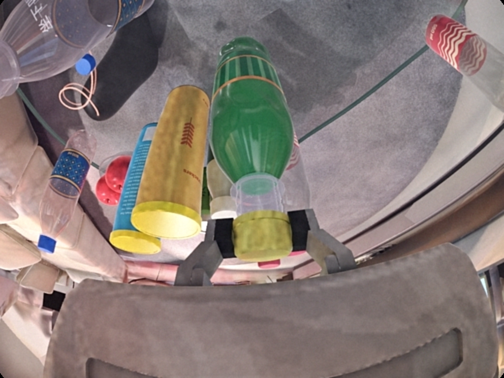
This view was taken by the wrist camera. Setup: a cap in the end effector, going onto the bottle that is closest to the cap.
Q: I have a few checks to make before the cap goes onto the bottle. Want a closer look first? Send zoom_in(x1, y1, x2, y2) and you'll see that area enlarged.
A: zoom_in(220, 190, 320, 290)
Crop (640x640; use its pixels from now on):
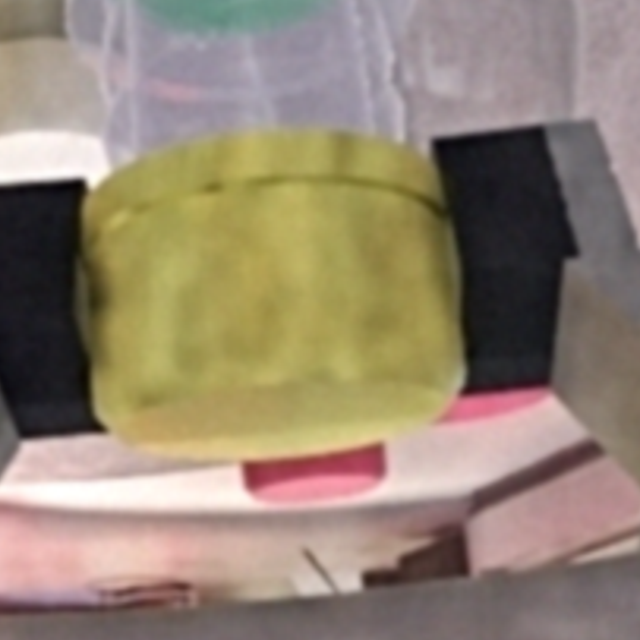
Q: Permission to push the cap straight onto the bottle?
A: Yes. It's lined up and straight, so slide it straight on.
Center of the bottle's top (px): (258, 183)
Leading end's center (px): (262, 206)
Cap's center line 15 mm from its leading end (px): (277, 374)
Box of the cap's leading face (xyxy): [82, 128, 441, 268]
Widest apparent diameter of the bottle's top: 289 px
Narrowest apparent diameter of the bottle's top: 119 px
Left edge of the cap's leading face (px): (84, 222)
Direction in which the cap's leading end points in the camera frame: [-0.07, -0.85, 0.52]
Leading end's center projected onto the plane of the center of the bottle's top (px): (259, 176)
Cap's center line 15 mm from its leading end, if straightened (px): (279, 372)
